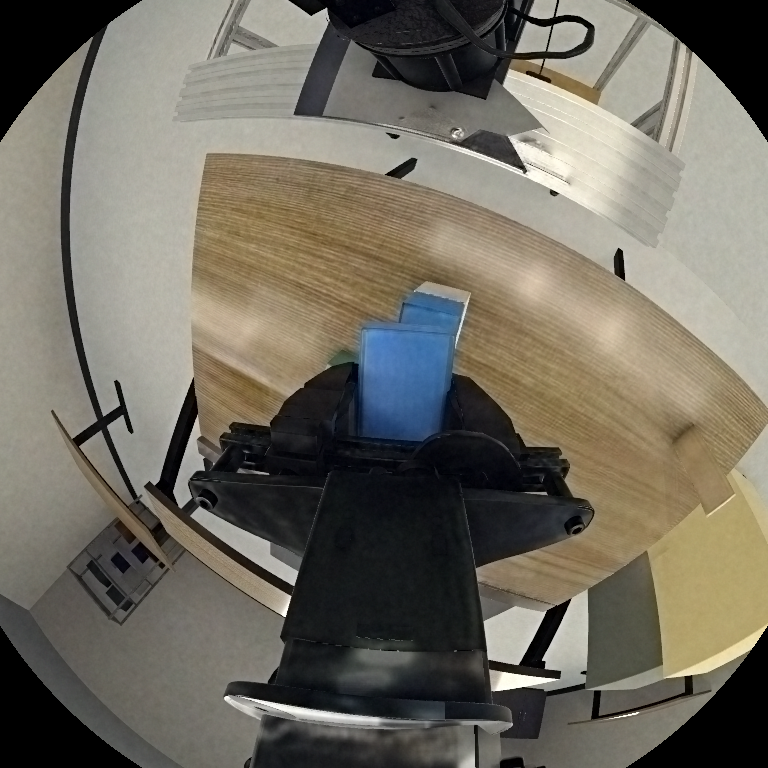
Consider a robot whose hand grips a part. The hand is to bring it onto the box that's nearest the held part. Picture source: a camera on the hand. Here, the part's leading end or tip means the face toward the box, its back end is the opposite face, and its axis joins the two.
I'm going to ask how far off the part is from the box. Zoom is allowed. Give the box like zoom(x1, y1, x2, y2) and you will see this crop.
zoom(330, 240, 610, 520)
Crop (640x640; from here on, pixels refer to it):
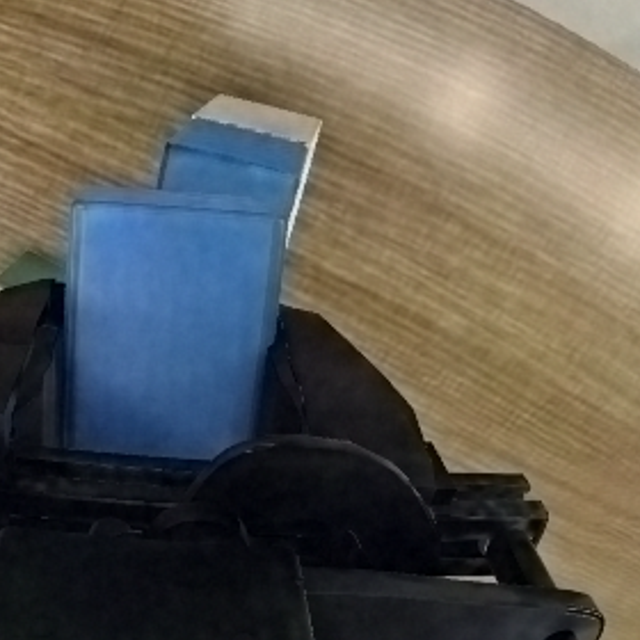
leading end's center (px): [156, 355]
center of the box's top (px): [199, 285]
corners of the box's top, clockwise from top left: [163, 136], [302, 178], [228, 414], [114, 373]
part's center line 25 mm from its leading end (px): [156, 407]
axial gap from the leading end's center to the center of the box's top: 31 mm
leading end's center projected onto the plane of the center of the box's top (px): [198, 286]
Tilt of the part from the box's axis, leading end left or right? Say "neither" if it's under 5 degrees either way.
left
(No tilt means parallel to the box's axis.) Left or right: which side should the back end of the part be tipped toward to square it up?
Left
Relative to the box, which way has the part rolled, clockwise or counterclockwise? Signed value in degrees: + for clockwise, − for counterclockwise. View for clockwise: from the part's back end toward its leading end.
-9.2
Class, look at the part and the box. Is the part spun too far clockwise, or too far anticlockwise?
anticlockwise
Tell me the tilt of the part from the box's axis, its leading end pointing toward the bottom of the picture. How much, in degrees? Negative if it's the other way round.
12.5
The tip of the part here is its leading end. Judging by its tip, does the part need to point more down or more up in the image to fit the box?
up
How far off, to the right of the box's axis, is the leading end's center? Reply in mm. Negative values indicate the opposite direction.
0
